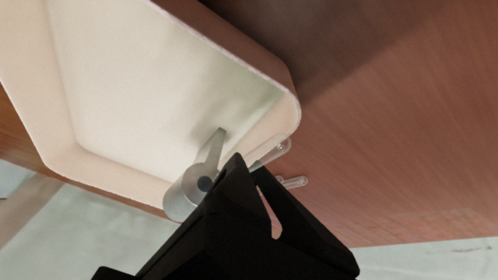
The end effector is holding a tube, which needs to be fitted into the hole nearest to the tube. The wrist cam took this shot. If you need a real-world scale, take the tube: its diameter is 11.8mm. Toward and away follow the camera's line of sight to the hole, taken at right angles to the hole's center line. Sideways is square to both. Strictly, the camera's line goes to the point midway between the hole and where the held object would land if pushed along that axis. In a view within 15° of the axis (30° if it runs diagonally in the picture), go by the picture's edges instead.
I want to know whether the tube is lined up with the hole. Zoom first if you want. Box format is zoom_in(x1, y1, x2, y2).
zoom_in(170, 130, 270, 230)
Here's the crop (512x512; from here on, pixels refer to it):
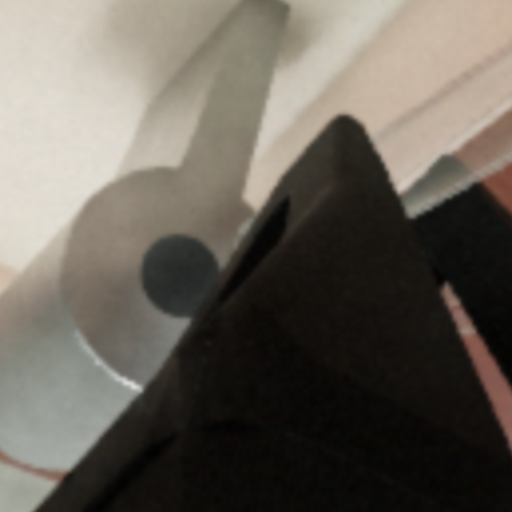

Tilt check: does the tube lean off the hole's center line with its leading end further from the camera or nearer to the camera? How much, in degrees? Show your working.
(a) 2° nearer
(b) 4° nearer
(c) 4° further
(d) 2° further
If it were straight, the tube would be seen about 35° from end-on
It's seen about 31° from end-on
Its tail end leans 35 - 31 = 4° nearer to the camera, so its leading end points further from the camera
So: c

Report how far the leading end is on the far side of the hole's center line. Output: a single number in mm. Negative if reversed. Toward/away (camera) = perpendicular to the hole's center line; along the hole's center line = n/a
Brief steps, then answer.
Leading end at (268, 252), hole at (182, 275)
Gap along the axis ≈ 8.1 mm
Pushed straight in, it lands at (244, 270)
Its miss has a component of 53.8 px further from the camera
Scale that way ≈ 5.71 px/mm
Offset = 53.8 / 5.71 = 9.4 mm
So: 9.4

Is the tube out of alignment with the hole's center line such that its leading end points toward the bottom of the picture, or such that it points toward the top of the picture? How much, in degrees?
2° up
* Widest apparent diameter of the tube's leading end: 77 px
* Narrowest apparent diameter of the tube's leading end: 67 px
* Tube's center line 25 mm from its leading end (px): (352, 201)
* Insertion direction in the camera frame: [-0.57, 0.48, 0.67]
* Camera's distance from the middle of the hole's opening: 15.6 cm
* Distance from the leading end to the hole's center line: 10.8 mm
